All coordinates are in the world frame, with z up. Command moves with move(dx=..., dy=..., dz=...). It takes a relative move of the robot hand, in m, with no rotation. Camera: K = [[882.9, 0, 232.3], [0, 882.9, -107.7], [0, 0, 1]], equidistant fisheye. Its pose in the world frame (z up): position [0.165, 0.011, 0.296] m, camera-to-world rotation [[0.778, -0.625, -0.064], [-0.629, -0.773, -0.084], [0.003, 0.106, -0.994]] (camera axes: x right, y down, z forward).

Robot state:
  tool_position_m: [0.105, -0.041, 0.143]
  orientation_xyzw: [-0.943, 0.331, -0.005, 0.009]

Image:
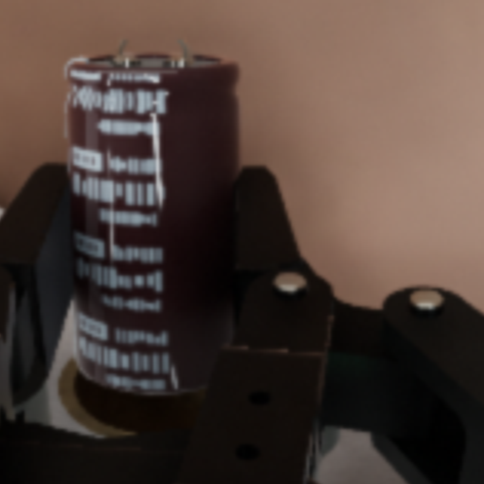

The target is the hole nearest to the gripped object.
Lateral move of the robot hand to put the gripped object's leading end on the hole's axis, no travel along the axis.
move(dx=0.000, dy=0.000, dz=0.000)
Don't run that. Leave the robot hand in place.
move(dx=0.000, dy=0.000, dz=0.000)
